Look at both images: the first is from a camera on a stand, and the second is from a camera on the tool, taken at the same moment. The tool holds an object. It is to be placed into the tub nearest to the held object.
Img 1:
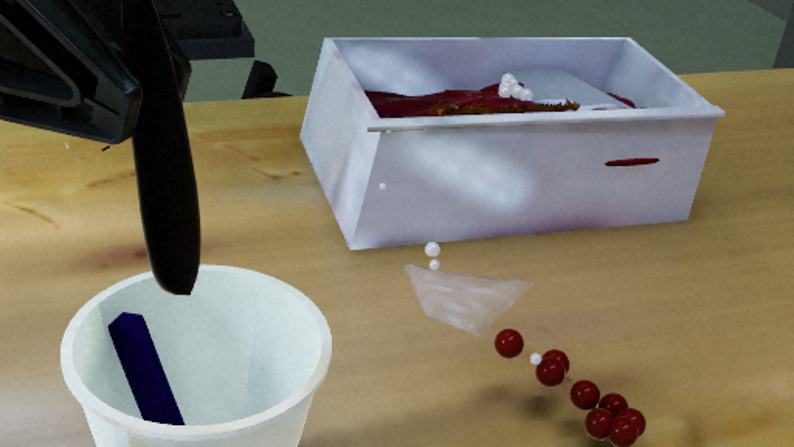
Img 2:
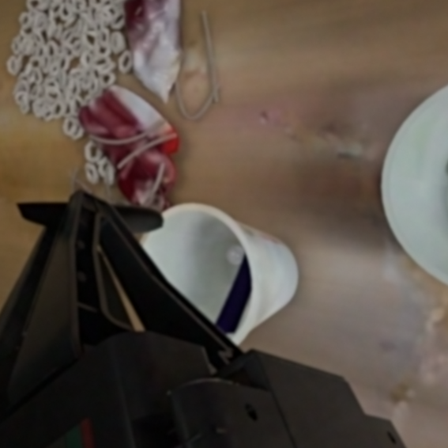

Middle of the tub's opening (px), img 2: (189, 280)
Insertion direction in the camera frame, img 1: [-0.10, 0.85, 0.52]
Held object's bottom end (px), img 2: (159, 222)
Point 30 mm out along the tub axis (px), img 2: (149, 284)
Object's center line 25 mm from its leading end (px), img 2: (122, 219)
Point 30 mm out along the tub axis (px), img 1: (198, 250)
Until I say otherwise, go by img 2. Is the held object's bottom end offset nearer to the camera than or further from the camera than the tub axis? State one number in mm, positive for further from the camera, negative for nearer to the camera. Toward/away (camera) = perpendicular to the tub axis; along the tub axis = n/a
-13.1
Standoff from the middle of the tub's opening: 38.0 mm
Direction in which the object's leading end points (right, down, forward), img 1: [-0.02, 0.82, 0.57]
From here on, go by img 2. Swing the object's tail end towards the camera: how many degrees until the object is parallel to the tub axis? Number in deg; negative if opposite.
-6
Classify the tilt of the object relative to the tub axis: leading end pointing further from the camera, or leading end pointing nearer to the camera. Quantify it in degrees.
6° further
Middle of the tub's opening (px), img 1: (199, 339)
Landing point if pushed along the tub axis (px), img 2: (209, 224)
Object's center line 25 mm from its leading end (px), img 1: (168, 201)
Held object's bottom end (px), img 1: (181, 291)
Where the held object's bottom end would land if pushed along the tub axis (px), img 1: (184, 412)
